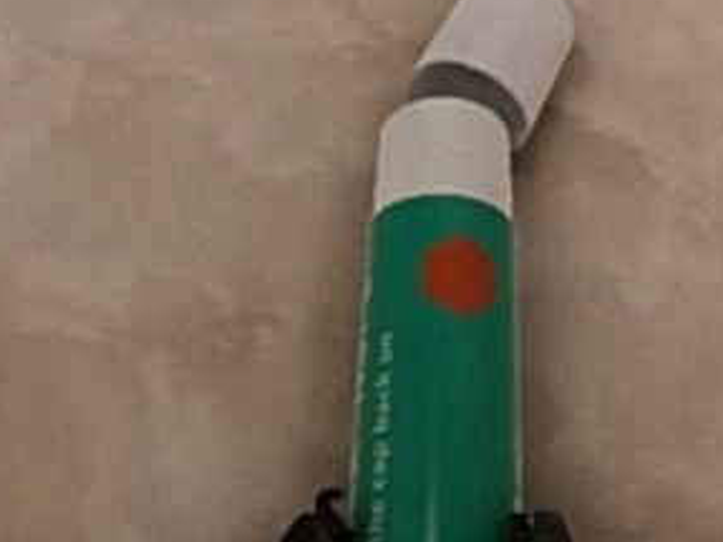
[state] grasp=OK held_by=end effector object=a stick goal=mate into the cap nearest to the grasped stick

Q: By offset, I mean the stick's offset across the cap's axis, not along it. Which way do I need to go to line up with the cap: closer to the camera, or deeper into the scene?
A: Deeper into the scene.
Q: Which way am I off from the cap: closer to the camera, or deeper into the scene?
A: Closer to the camera.
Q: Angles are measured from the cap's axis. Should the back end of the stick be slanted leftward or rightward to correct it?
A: It should be slanted leftward.
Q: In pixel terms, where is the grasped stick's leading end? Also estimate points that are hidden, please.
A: [444, 137]
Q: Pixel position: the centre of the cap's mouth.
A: [466, 109]
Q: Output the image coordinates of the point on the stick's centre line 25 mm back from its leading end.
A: [440, 295]
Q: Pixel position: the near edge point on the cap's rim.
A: [487, 74]
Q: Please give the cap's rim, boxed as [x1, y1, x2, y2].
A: [411, 62, 525, 152]
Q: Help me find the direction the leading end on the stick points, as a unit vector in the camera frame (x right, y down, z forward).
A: [0.01, -0.74, 0.67]
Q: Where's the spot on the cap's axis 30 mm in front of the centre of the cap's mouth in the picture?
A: [375, 270]
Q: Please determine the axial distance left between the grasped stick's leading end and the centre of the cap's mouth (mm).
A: 7 mm
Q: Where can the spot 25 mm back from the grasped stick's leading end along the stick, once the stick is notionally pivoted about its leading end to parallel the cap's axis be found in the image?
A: [364, 277]
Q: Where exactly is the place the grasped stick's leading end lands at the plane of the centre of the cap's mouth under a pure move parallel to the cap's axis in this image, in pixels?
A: [465, 100]
